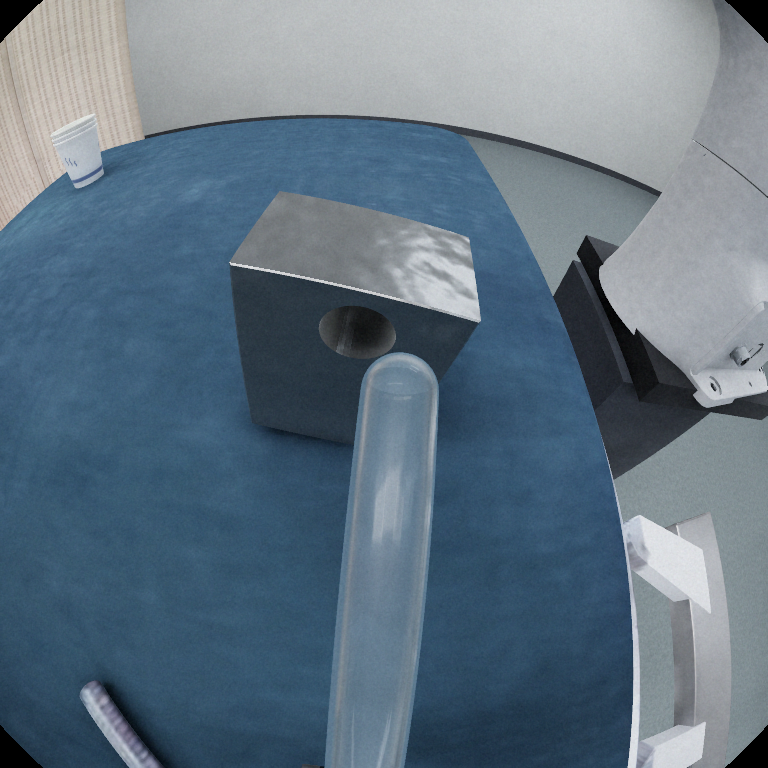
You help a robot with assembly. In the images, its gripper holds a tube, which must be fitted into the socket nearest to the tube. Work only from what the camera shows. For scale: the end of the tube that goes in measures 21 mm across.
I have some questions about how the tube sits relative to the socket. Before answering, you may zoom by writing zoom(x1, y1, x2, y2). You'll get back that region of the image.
zoom(230, 280, 640, 690)
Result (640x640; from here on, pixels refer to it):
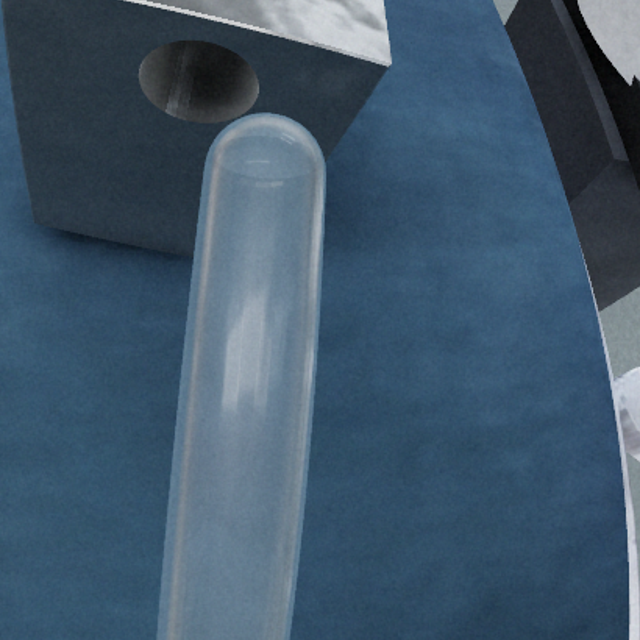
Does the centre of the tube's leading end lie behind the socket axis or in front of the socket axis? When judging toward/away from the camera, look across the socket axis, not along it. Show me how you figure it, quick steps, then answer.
Leading end at (269, 119), socket at (198, 84)
Gap along the axis ≈ 3.7 mm
Pushed straight in, it lands at (270, 104)
Its miss has a component of 9.4 px away from the viewer
Scale that way ≈ 3.63 px/mm
Offset = 9.4 / 3.63 = 2.6 mm
Answer: Behind
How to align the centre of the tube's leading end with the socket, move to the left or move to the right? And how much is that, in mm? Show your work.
Leading end at (269, 119), socket at (198, 84)
Gap along the axis ≈ 3.7 mm
Pushed straight in, it lands at (270, 104)
Its miss has a component of 74.2 px to the right
Scale that way ≈ 5.52 px/mm
Offset = 74.2 / 5.52 = 13.4 mm
Answer: Left, 13.4 mm
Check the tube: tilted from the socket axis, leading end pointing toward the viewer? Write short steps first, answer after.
If it were straight, the tube would be seen about 51° from end-on
It's seen about 63° from end-on
Its rear end leans 63 - 51 = 12° away from the viewer, so its leading end points toward the viewer
Answer: Yes
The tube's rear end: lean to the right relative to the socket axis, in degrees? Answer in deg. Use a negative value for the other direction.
1
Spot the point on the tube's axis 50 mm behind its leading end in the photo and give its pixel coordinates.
(245, 409)
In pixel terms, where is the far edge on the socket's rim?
(196, 122)
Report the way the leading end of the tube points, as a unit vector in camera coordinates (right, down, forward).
[0.09, -0.92, 0.38]
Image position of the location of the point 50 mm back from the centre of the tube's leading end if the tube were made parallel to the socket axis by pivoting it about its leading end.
(243, 406)
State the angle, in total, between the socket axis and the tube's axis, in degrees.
12 degrees
